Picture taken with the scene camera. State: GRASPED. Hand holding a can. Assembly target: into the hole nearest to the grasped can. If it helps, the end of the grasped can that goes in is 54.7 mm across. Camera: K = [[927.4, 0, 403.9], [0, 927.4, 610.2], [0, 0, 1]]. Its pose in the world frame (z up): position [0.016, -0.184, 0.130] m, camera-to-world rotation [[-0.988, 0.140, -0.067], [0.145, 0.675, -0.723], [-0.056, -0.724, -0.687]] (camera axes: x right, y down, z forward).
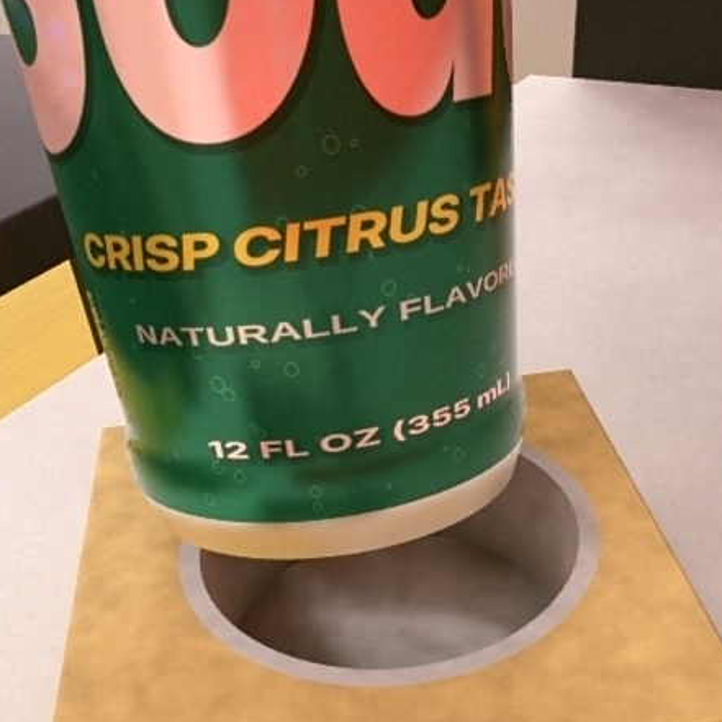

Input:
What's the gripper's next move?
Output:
Swing the can's upper end 11.9 degrees towards the camera, pivoting on its bottom. Move the can 6.6 mm right and 3.5 mm towards the camera. Then guide it straight in.
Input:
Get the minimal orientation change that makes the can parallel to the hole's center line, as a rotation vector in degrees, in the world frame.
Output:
[-12, -1, 0]
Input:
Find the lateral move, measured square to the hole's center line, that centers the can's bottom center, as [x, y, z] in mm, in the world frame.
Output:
[-6.4, 3.8, 0.0]
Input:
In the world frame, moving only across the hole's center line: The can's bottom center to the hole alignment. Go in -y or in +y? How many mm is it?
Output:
3.8 mm +y
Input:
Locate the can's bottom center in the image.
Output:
(336, 474)
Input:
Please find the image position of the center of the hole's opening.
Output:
(388, 530)
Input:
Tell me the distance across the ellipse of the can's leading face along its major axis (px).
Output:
363
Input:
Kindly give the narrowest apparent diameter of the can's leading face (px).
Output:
144
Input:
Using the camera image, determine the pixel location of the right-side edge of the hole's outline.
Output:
(574, 511)
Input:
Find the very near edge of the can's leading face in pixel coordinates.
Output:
(339, 559)
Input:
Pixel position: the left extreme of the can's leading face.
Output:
(158, 498)
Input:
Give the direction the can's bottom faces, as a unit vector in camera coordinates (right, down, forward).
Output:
[0.11, 0.85, 0.52]
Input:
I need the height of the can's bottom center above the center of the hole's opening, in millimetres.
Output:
8.4
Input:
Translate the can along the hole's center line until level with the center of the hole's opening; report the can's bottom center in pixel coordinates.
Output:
(342, 521)
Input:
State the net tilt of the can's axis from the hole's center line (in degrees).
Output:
12.1
